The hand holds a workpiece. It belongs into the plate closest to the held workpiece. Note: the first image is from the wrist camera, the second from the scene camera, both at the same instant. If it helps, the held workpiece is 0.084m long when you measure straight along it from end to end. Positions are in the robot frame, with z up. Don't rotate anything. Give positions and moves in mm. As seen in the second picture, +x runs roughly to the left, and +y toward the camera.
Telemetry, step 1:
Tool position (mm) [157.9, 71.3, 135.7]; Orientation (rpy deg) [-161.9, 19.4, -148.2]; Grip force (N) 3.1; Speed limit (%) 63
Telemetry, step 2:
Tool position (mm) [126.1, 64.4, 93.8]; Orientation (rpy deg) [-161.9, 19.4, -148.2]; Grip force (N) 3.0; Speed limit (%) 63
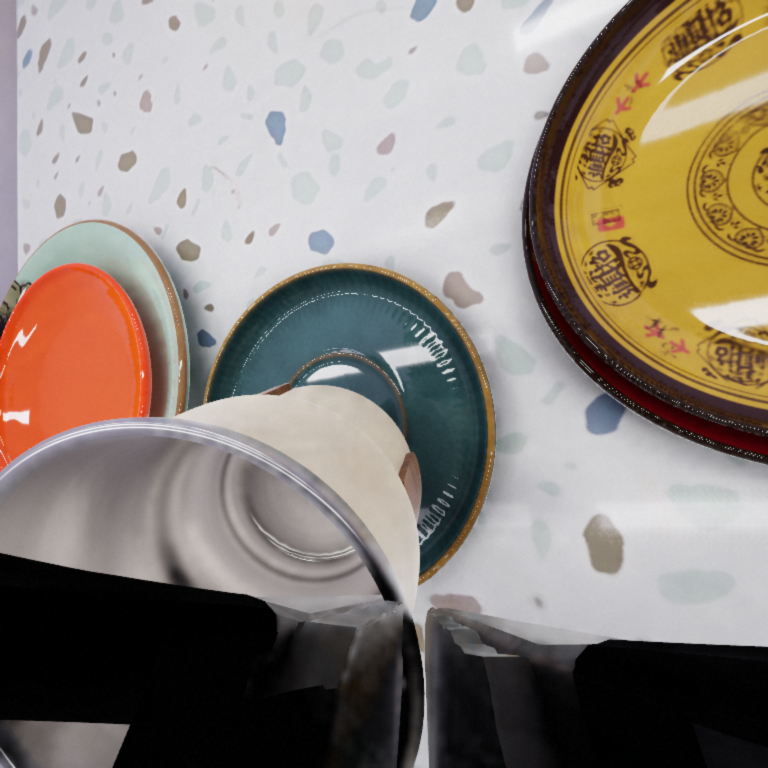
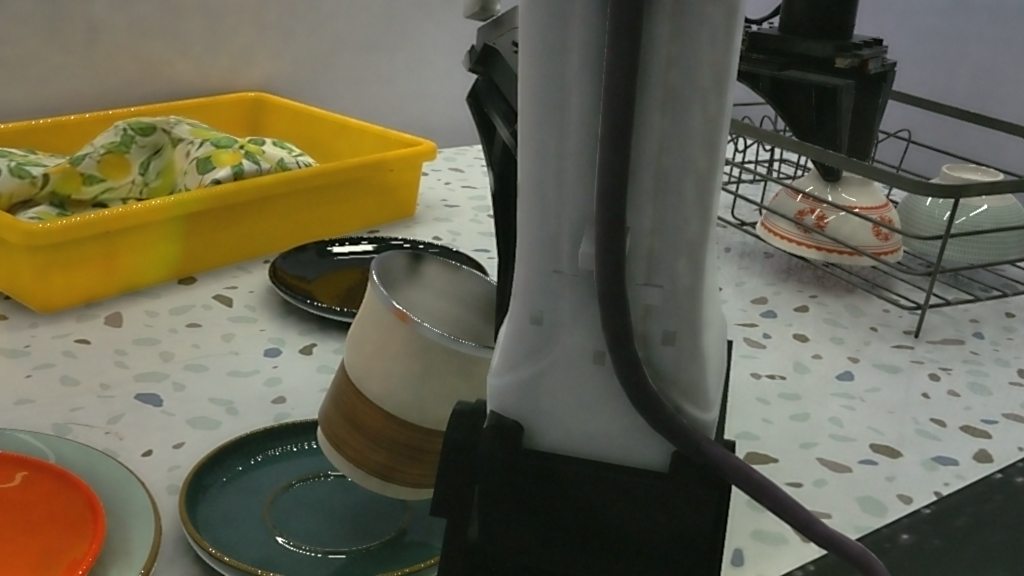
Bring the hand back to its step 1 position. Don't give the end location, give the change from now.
[31.8, 6.9, 41.9]
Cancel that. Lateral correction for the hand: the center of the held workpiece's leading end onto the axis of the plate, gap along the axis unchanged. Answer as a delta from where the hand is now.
[20.7, -3.8, 0.0]
